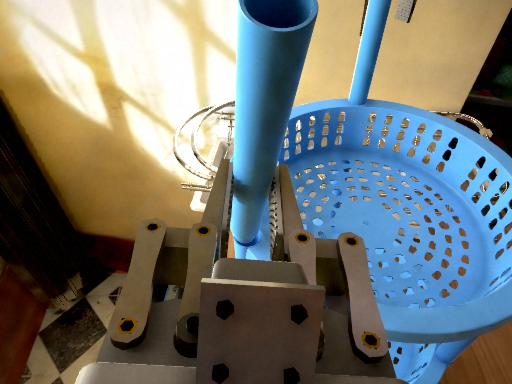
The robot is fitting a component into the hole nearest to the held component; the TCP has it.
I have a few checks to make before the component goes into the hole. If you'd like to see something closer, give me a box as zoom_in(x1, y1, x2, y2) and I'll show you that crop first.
zoom_in(180, 140, 300, 260)
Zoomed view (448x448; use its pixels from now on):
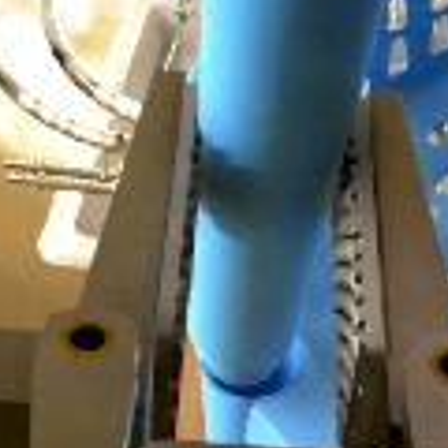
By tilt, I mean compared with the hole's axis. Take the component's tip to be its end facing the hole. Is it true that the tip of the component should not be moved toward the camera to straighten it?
No
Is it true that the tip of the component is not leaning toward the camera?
Yes
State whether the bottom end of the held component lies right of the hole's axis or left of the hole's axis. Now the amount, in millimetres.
left, 2 mm
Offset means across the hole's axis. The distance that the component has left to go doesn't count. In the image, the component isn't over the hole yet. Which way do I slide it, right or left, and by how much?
Right, 2 mm
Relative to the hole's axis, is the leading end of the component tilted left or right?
left
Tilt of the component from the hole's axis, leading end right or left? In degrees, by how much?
left, 3 deg
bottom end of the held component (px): [242, 348]
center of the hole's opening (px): [252, 360]
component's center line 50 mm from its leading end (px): [253, 269]
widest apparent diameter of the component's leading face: 80 px
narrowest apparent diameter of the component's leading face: 76 px
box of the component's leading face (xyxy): [202, 310, 281, 387]
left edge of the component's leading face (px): [202, 348]
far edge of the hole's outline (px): [251, 326]
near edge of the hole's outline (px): [253, 397]
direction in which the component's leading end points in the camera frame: [-0.07, 0.39, 0.92]
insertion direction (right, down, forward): [0.00, 0.70, 0.72]
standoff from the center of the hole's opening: 5 mm
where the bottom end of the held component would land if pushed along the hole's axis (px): [242, 362]
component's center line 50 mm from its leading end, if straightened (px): [237, 185]
